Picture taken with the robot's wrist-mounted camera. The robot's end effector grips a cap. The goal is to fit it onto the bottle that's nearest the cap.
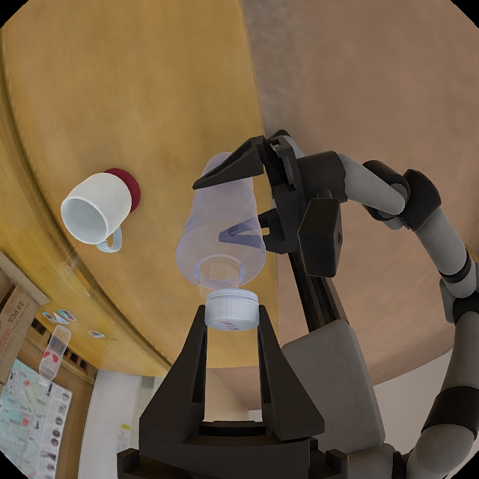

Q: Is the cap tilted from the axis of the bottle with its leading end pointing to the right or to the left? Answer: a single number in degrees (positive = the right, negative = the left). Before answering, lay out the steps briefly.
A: Leading end at [232, 297]
10 mm back along its center line: [232, 312]
If it were straight, that would be at [232, 310]
The difference has a component of 0.0 px to the right
At about 1.65 px/mm, that's 0.0 / 1.65 = 0.0 mm
Its tail end leans asin(0.0 / 10) = 0° that way
Final answer: 0
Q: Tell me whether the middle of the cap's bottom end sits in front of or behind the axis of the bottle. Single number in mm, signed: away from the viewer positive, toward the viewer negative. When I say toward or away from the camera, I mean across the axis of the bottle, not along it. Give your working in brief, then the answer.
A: Leading end at [232, 297], bottle at [218, 291]
Gap along the axis ≈ 7.4 mm
Pushed straight on, it lands at [232, 288]
Its miss has a component of 3.5 px toward the viewer
Scale that way ≈ 0.97 px/mm
Offset = 3.5 / 0.97 = 3.6 mm
Final answer: -3.6
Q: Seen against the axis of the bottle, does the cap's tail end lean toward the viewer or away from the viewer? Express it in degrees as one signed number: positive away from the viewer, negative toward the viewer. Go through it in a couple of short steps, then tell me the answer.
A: If it were straight, the cap would be seen about 52° from end-on
It's seen about 70° from end-on
Its tail end leans 70 - 52 = 18° away from the viewer, so its leading end points toward the viewer
Final answer: 18
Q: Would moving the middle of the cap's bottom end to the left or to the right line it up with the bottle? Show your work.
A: Leading end at [232, 297], bottle at [218, 291]
Gap along the axis ≈ 7.4 mm
Pushed straight on, it lands at [232, 288]
Its miss has a component of 13.4 px to the right
Scale that way ≈ 1.52 px/mm
Offset = 13.4 / 1.52 = 8.8 mm
Final answer: left
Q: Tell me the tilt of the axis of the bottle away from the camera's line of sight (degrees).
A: 51°
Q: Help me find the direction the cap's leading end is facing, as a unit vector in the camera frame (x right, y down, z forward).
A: [0.00, -0.81, 0.58]
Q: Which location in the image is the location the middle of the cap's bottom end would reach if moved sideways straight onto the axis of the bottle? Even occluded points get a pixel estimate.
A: [218, 300]
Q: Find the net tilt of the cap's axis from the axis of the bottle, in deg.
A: 18°
